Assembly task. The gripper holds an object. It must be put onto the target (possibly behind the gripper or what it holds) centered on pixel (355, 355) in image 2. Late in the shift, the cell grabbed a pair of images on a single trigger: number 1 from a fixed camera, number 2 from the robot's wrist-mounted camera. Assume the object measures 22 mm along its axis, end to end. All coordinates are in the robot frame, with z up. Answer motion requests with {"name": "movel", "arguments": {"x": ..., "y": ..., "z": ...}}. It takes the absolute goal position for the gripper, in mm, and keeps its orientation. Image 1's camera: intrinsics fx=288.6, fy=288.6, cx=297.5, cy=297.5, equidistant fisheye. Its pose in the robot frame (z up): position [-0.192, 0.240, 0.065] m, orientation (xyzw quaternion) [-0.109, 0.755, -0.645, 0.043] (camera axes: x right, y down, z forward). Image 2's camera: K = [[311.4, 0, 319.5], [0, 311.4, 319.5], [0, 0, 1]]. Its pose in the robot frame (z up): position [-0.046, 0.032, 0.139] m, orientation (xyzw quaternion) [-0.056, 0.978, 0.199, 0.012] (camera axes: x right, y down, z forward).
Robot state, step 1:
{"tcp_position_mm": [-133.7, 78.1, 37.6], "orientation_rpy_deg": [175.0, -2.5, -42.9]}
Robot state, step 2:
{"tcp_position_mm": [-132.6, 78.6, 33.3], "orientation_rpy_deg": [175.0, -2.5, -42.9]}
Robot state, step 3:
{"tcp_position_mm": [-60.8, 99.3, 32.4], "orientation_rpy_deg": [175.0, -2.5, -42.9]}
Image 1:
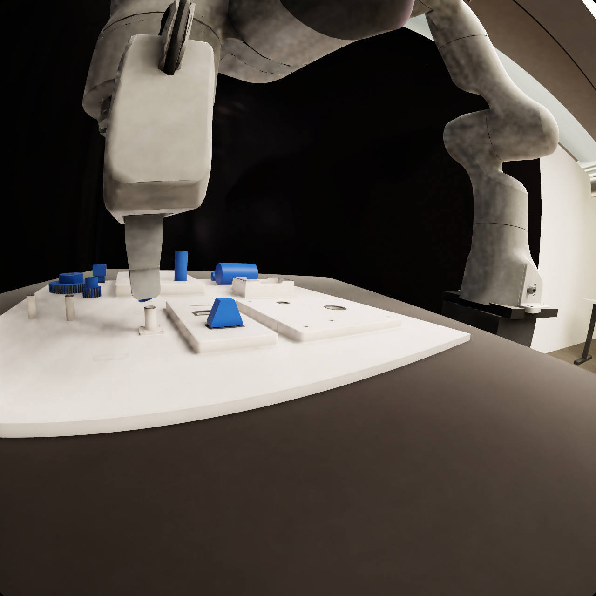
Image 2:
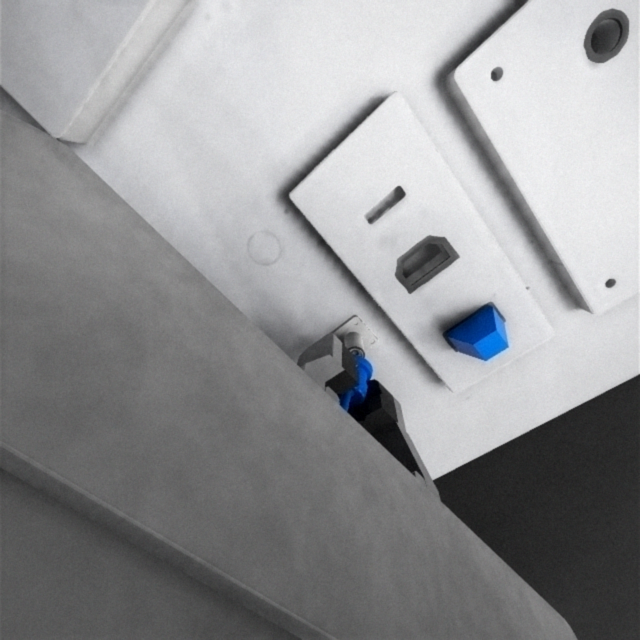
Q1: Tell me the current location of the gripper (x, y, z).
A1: [-60.8, 99.3, 32.4]
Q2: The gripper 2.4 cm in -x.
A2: {"name": "movel", "arguments": {"x": -84.8, "y": 99.3, "z": 32.4}}
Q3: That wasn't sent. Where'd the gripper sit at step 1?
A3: [-133.7, 78.1, 37.6]
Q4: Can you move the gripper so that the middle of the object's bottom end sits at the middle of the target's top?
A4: {"name": "movel", "arguments": {"x": -60.9, "y": 97.8, "z": 26.1}}
